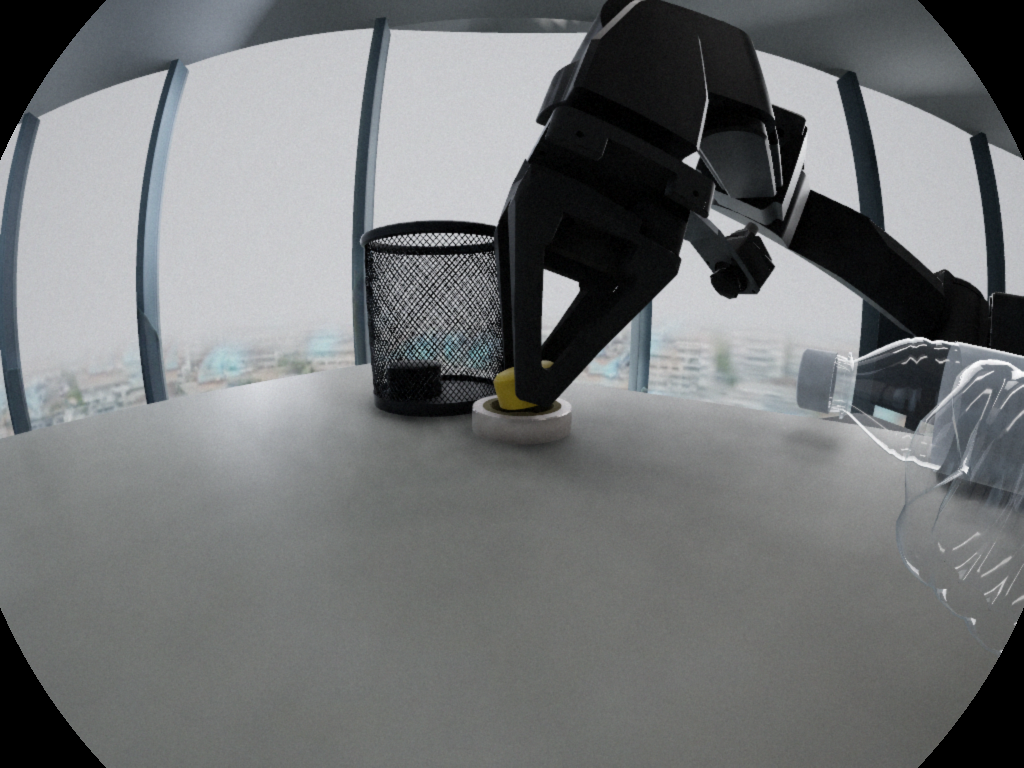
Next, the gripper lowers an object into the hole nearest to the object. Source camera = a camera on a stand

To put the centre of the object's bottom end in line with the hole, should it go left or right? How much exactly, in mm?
left, 4.2 mm
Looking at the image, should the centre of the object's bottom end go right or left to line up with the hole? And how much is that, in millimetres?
left, 4.2 mm
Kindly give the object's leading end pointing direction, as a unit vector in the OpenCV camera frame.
[0.25, 0.94, 0.23]
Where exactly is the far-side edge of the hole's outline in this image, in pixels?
(522, 397)
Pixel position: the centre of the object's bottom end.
(531, 397)
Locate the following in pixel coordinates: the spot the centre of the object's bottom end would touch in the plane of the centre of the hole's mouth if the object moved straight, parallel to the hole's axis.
(531, 411)
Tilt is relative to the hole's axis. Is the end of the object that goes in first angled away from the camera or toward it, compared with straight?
away
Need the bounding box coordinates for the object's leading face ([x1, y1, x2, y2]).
[499, 385, 563, 409]
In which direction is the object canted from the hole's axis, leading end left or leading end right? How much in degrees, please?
right, 15 deg
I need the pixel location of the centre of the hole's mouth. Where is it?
(522, 404)
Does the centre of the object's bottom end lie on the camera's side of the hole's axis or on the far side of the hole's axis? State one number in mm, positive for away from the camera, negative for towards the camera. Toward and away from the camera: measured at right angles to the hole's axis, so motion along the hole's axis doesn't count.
-10.4
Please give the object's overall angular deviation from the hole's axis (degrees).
15 deg
